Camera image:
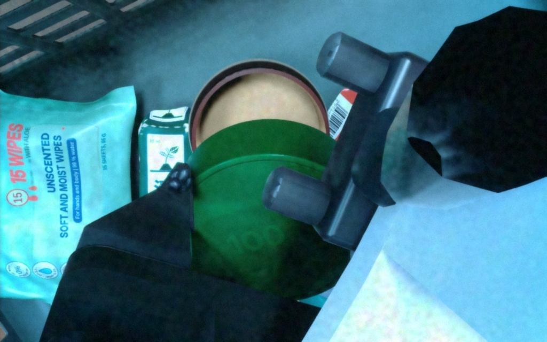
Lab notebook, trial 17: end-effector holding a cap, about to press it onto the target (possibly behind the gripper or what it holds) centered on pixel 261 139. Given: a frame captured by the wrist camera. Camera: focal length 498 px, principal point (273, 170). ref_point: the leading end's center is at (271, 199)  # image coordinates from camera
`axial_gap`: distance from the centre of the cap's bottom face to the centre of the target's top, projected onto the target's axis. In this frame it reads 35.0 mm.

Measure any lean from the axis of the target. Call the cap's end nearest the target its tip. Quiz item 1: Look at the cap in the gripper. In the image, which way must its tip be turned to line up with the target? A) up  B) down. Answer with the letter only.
B
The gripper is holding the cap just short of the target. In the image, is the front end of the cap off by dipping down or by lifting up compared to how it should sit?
up
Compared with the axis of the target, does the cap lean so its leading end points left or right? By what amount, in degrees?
4° right
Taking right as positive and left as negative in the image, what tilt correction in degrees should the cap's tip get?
-4°
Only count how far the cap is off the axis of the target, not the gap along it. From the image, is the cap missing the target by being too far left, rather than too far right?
No
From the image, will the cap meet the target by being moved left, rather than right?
Yes
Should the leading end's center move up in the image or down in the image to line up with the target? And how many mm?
16.7 mm up
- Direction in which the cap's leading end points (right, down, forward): [0.02, -0.58, 0.82]
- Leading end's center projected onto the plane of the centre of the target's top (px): (266, 177)
